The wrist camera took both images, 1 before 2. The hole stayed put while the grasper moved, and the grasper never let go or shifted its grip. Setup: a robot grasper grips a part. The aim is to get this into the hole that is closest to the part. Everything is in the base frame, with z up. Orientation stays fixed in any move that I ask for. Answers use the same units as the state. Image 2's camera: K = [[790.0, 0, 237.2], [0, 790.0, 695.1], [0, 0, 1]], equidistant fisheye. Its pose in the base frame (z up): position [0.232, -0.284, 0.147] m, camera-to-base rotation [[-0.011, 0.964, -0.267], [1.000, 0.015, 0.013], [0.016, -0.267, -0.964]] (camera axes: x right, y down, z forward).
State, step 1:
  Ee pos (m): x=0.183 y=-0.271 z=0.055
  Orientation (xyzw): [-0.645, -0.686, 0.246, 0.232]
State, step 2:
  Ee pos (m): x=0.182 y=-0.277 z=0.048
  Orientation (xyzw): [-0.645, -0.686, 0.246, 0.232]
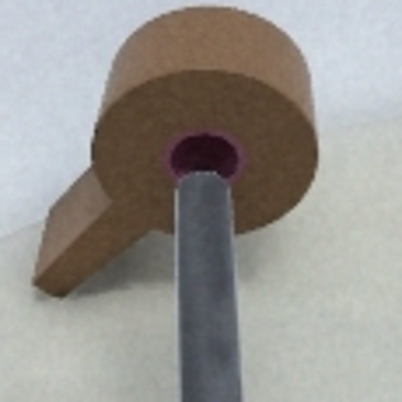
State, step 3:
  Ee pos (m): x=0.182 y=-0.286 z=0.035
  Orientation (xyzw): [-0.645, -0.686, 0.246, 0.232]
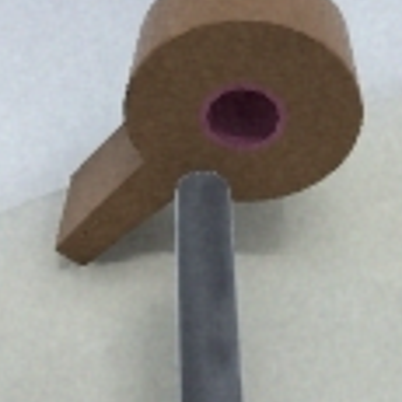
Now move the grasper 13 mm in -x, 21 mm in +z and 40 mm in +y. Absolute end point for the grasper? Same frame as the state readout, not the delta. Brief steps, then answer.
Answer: Now at x=0.182 y=-0.286 z=0.035
Move by x=-0.013 y=0.040 z=0.021
x: 0.182 - 0.013 = 0.169
y: -0.286 + 0.040 = -0.246
z: 0.035 + 0.021 = 0.056
So: x=0.169 y=-0.246 z=0.056

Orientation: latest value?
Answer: [-0.645, -0.686, 0.246, 0.232]
